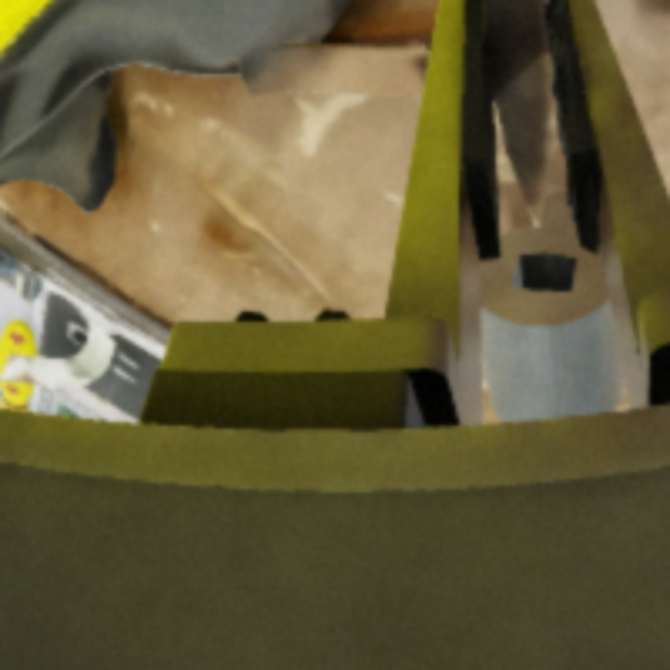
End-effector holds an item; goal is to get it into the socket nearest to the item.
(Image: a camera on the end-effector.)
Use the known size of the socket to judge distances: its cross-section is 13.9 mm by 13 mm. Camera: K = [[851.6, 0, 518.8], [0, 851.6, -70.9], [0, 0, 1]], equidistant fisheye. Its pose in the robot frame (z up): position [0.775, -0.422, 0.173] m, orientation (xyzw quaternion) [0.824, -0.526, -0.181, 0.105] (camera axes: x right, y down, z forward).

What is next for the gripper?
Swing the item's rear end 16.0 degrees to the far side, pivoting on its leading end. Roll it 12.1 degrees clockwise, as seen from its rear end. Shift the item 1.8 mm to the far side. Then guide it straight in.
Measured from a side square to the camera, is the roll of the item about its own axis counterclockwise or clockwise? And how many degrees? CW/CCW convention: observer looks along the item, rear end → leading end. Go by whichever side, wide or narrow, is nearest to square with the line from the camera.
Unclear from this view: probably between 27.0 degrees clockwise and 3.0 degrees counterclockwise. A closer look or another angle would help.
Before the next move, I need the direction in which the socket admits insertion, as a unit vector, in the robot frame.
[-0.88, -0.47, 0.00]
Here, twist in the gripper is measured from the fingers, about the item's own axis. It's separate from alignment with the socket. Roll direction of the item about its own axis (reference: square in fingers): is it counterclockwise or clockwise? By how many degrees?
Unclear from this view: somewhere between 22.0 degrees clockwise and 7.0 degrees counterclockwise. A closer look or another angle would help.
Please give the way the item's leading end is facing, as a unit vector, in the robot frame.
[-0.88, -0.39, -0.27]
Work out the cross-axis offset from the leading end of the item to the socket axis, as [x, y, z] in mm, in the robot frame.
[0.1, -0.2, -1.9]
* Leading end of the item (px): x=535, y=211
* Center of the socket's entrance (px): x=544, y=271
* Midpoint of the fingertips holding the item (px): x=518, y=28
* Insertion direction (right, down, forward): [0.08, 0.93, 0.35]
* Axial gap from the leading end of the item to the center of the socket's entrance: 20.3 mm
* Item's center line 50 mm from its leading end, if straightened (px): x=516, y=6
